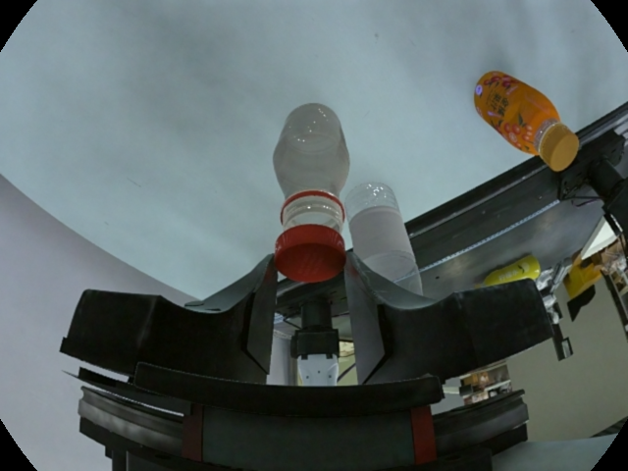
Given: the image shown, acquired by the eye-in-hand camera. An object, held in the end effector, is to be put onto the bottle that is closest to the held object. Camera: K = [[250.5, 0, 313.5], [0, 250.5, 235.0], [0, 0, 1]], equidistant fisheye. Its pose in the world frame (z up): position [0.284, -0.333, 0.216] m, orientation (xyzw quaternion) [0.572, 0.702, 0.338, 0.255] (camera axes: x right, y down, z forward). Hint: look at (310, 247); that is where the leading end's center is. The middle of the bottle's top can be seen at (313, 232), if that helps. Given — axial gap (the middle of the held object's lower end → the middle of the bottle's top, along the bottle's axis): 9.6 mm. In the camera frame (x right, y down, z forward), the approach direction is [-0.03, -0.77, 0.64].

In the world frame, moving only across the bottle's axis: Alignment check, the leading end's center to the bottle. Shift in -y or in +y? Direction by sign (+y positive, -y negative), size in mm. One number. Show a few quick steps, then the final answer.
Move right ≈ 2.1 mm, along [-0.23, 0.97, 0.00]
Move away from the camera ≈ -2.2 mm, along [0.97, 0.23, 0.00]
y: 2.1 × 0.97 + -2.2 × 0.23 = 1.5 mm
Final answer: 1.5

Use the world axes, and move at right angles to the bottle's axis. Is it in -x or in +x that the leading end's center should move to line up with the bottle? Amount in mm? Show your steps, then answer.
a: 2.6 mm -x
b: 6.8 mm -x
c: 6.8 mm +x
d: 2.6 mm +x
Move right ≈ 2.1 mm, along [-0.23, 0.97, 0.00]
Move away from the camera ≈ -2.2 mm, along [0.97, 0.23, 0.00]
x: 2.1 × -0.23 + -2.2 × 0.97 = -2.6 mm
Final answer: a

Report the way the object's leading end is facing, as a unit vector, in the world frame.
[0.02, 0.00, -1.00]

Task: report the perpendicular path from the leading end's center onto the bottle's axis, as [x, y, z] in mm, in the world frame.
[-2.6, 1.5, 0.0]
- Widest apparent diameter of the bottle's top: 58 px
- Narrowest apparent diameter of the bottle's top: 38 px
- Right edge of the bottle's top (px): (342, 231)
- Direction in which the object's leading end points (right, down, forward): [-0.03, -0.76, 0.65]
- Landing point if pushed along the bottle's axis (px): (309, 235)
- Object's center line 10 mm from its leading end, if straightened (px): (310, 262)
